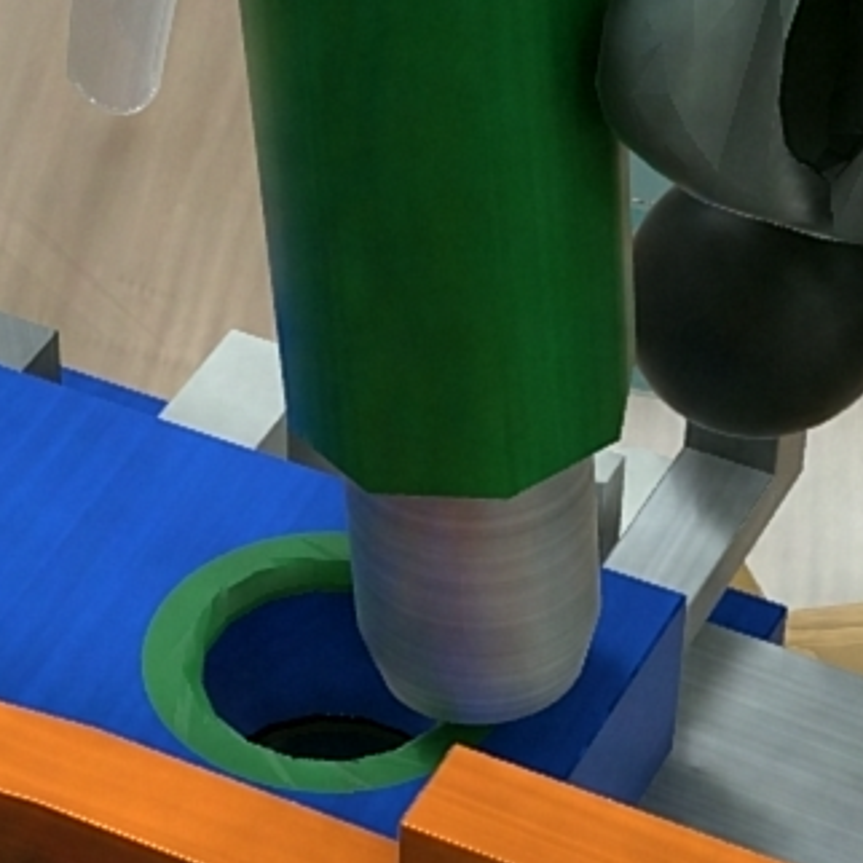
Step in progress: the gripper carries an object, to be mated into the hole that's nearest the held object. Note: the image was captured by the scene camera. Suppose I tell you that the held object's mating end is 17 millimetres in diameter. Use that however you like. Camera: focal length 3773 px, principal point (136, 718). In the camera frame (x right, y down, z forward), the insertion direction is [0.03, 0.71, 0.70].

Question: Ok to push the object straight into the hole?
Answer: No. Tilt the object's back end 5° to the right, pivoting on its leading end. Shift the object 10.8 mm to the left and 1.8 mm away from the viewer. Then slide it straight in.
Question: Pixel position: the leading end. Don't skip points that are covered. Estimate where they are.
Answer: (482, 658)
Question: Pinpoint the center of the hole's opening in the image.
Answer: (329, 657)
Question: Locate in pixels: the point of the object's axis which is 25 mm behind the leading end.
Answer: (461, 376)
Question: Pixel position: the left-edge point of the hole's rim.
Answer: (190, 654)
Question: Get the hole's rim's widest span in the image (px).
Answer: 277
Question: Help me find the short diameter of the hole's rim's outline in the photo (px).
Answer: 190
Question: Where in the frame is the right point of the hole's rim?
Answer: (469, 660)
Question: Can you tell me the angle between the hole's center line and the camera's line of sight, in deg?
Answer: 46
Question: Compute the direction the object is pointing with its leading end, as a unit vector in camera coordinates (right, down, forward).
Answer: [0.12, 0.73, 0.67]
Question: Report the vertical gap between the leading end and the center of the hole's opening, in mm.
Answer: 2.0
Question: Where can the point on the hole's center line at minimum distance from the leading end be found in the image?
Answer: (329, 637)
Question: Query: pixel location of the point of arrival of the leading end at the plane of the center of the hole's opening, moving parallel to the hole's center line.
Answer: (481, 678)
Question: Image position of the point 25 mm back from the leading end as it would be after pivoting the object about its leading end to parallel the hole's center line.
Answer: (494, 384)
